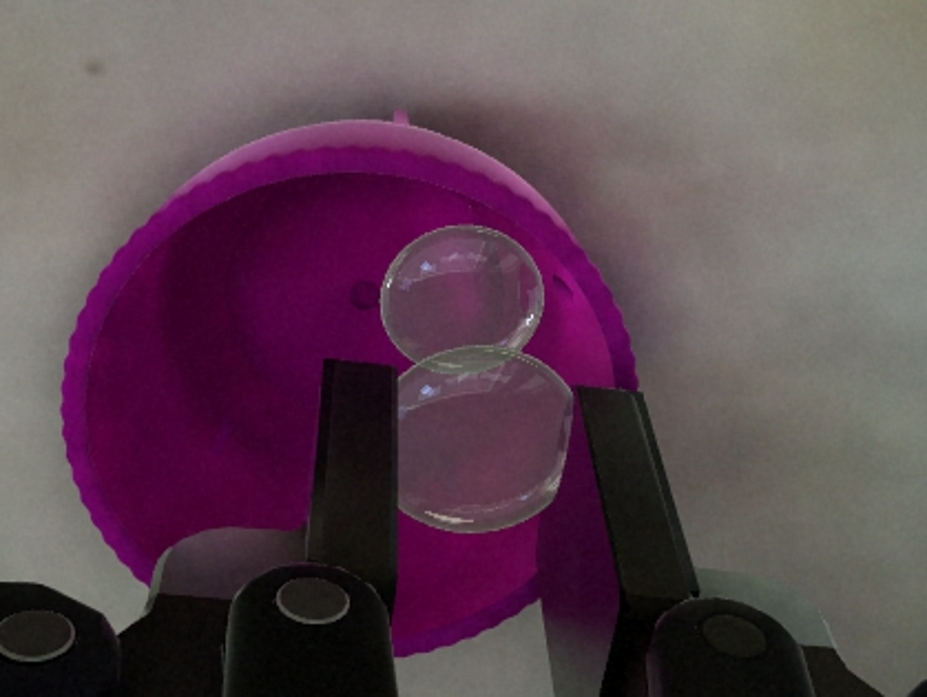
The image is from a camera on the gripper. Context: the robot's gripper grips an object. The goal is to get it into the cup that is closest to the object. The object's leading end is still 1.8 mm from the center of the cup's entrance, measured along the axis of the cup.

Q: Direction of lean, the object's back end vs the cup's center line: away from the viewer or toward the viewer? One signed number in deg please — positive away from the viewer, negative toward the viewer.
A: 3
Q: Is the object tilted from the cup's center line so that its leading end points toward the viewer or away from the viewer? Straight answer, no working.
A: toward
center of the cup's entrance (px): (353, 422)
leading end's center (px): (475, 427)
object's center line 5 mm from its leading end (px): (477, 454)
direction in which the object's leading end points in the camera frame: [-0.09, -0.38, 0.92]
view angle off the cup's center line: 28°
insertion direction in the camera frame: [-0.07, -0.33, 0.94]
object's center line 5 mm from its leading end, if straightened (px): (476, 451)
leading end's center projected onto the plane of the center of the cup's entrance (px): (474, 418)
